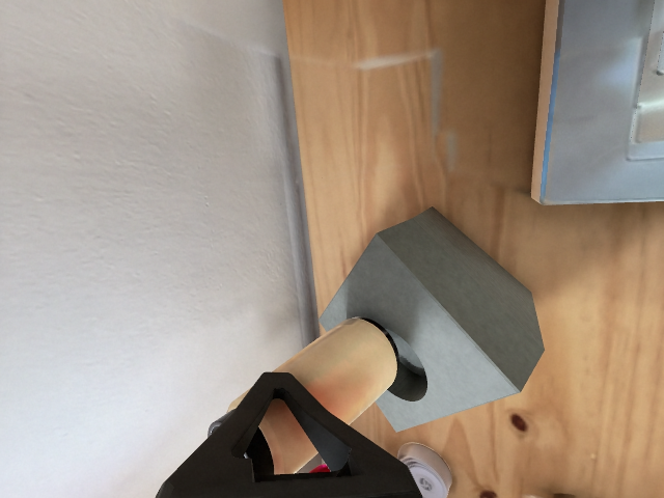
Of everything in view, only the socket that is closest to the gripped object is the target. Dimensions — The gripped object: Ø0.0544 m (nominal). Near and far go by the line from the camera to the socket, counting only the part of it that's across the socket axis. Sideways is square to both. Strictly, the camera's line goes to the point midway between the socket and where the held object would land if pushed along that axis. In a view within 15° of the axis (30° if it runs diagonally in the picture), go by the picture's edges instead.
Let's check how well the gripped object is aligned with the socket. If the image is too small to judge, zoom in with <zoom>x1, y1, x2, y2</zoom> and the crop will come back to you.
<zoom>160, 150, 500, 490</zoom>
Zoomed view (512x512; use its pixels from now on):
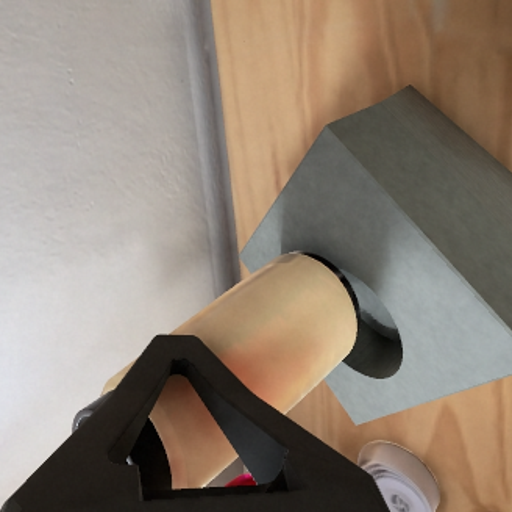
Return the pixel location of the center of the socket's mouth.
(348, 321)
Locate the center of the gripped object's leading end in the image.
(311, 303)
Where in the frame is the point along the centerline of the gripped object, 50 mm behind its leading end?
(246, 355)
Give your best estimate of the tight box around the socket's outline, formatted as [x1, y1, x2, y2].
[304, 266, 402, 378]
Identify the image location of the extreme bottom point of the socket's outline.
(390, 376)
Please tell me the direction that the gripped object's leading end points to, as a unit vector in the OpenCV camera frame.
[0.61, -0.14, 0.78]
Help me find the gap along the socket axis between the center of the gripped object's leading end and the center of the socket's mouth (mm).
9.2 mm
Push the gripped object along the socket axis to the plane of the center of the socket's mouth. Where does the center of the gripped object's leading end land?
(323, 293)
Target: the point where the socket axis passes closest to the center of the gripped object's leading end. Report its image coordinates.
(336, 332)
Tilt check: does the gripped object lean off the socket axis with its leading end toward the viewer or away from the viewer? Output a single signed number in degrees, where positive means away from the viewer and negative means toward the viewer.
16
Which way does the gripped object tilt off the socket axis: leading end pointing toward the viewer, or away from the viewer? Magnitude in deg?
away, 16 degrees
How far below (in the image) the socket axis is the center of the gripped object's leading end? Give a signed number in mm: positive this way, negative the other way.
-17.3
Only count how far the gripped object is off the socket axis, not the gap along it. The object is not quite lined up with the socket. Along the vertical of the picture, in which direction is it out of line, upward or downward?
Upward
